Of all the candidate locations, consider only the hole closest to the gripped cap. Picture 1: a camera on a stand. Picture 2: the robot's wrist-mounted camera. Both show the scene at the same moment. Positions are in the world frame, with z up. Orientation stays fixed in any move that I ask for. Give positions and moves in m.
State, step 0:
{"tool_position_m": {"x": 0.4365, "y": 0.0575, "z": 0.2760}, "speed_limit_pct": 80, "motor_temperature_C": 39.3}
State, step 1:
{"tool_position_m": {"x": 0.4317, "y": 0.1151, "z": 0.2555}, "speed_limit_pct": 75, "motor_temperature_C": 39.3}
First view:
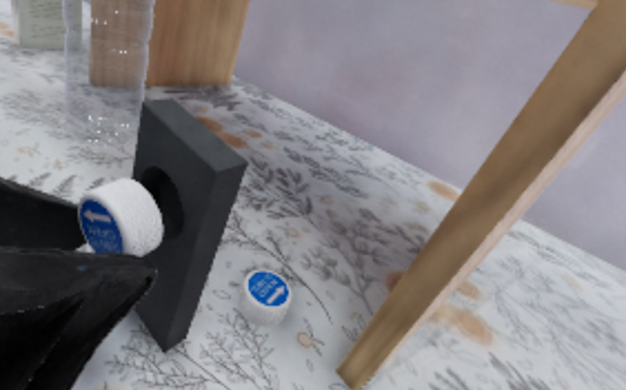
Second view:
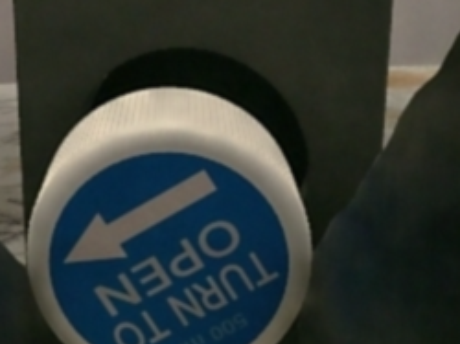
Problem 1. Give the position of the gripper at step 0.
{"x": 0.4365, "y": 0.0575, "z": 0.2760}
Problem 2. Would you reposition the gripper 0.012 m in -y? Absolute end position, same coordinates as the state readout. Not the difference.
{"x": 0.4317, "y": 0.1031, "z": 0.2555}
